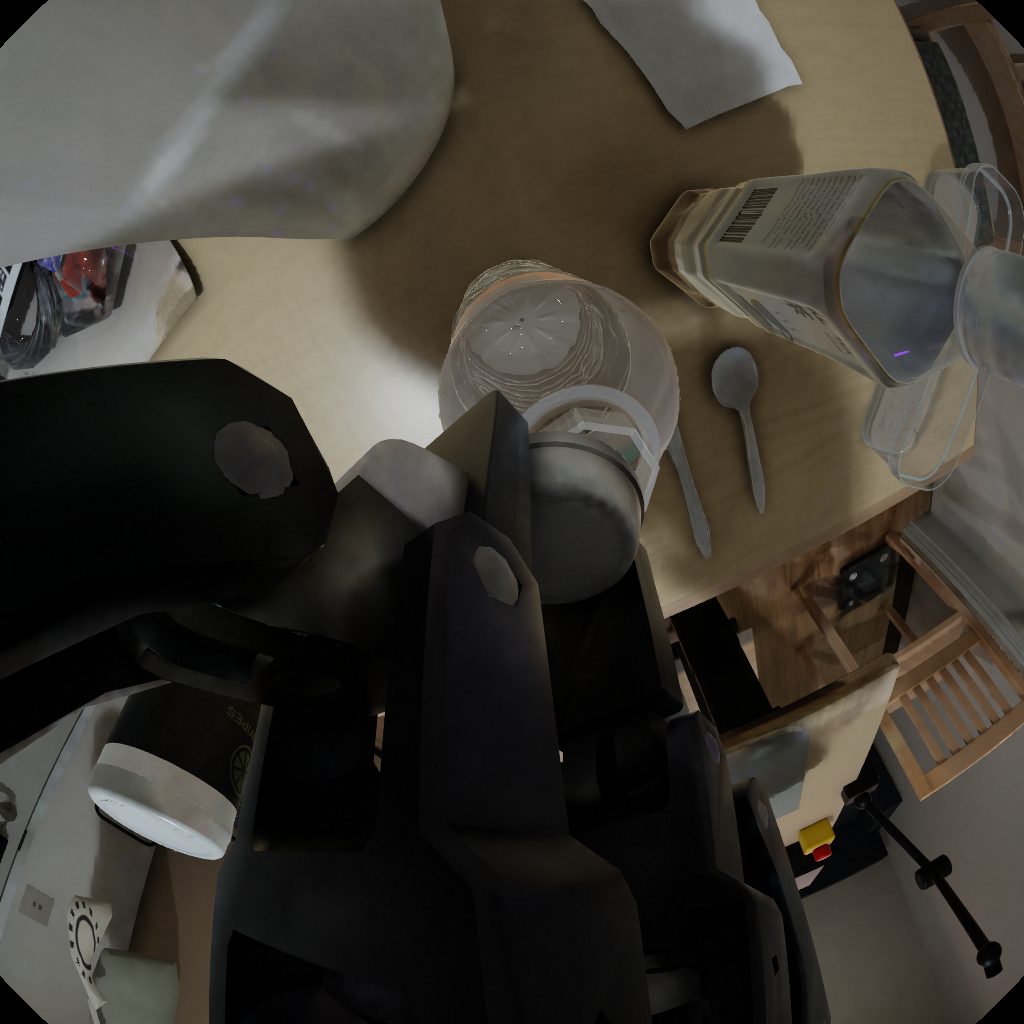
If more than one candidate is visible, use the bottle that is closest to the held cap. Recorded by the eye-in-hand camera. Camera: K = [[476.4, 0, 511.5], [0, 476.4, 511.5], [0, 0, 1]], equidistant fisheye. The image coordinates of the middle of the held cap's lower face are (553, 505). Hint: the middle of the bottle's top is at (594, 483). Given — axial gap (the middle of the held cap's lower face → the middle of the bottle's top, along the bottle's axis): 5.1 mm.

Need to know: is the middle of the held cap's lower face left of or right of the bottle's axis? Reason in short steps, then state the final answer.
Leading end at (553, 505), bottle at (594, 483)
Gap along the axis ≈ 5.1 mm
Pushed straight on, it lands at (549, 491)
Its miss has a component of 44.8 px left
Scale that way ≈ 5.6 px/mm
Offset = 44.8 / 5.6 = 8.0 mm
Final answer: left
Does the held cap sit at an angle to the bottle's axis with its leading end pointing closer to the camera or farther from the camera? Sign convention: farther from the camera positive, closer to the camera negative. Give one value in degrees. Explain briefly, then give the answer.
Leading end at (553, 505)
10 mm back along its center line: (552, 547)
If it were straight, that would be at (561, 540)
The difference has a component of 4.5 px farther from the camera
At about 5.27 px/mm, that's 4.5 / 5.27 = 0.9 mm
Its rear end leans asin(0.9 / 10) = 5° that way, so its leading end points closer to the camera
Final answer: -5
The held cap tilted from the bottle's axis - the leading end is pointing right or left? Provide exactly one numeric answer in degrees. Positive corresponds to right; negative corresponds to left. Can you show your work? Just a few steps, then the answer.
Leading end at (553, 505)
10 mm back along its center line: (552, 547)
If it were straight, that would be at (561, 540)
The difference has a component of 11.1 px left
At about 6.55 px/mm, that's 11.1 / 6.55 = 1.7 mm
Its rear end leans asin(1.7 / 10) = 10° that way, so its leading end points right
Final answer: 10
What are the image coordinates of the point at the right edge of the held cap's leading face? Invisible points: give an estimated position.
(640, 486)
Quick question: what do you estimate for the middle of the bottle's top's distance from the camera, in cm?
8.6 cm
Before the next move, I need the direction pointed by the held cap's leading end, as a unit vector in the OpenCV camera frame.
[0.08, -0.64, 0.76]
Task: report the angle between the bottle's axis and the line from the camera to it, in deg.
31
